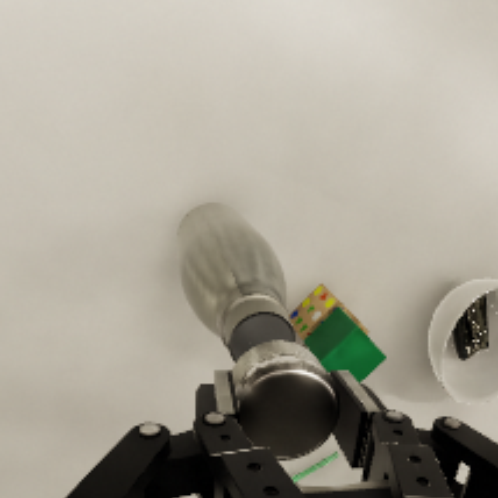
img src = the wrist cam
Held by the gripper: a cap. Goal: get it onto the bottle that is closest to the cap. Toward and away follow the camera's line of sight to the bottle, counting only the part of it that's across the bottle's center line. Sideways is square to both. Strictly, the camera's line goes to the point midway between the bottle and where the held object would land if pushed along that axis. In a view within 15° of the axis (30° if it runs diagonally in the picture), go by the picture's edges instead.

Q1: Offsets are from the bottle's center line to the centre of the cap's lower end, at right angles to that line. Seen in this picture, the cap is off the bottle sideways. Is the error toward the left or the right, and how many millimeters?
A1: Toward the left, 2.6 mm
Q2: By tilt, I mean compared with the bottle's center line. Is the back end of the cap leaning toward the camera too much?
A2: Yes
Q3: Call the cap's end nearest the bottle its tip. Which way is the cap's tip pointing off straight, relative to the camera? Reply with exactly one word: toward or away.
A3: away
